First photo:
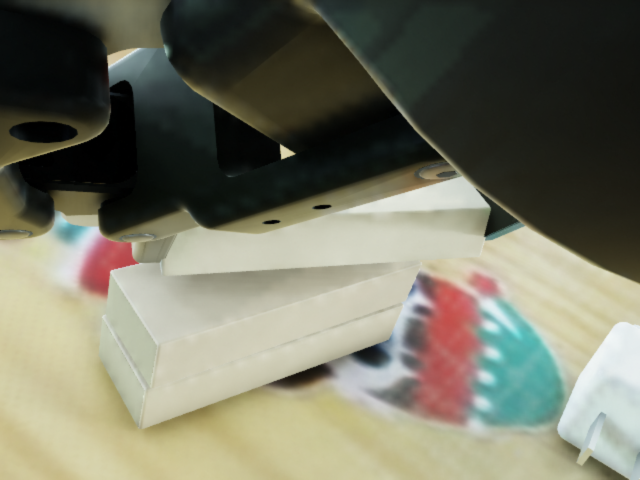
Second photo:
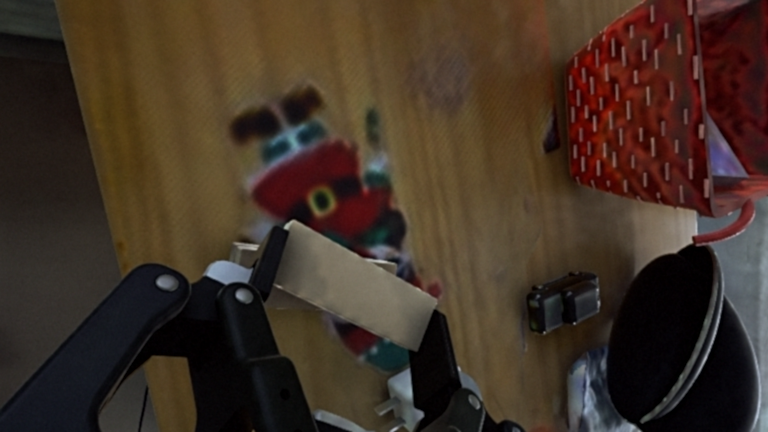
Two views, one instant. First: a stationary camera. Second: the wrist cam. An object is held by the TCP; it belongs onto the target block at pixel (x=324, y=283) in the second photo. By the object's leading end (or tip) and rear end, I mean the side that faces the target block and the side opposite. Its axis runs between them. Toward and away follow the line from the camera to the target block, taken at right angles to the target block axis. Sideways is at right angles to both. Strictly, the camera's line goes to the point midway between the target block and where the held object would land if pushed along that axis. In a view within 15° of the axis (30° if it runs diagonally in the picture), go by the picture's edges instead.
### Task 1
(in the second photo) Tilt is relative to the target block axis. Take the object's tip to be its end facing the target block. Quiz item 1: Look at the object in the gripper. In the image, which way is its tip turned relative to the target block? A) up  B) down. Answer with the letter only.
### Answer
B

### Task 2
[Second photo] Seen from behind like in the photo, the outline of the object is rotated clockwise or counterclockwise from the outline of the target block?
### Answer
clockwise

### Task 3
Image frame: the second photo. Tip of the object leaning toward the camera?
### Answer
No

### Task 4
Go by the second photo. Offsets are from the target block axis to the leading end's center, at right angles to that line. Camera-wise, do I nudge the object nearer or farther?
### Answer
nearer

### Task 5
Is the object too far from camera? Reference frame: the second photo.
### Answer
Yes

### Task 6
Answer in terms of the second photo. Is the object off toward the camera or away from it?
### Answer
away
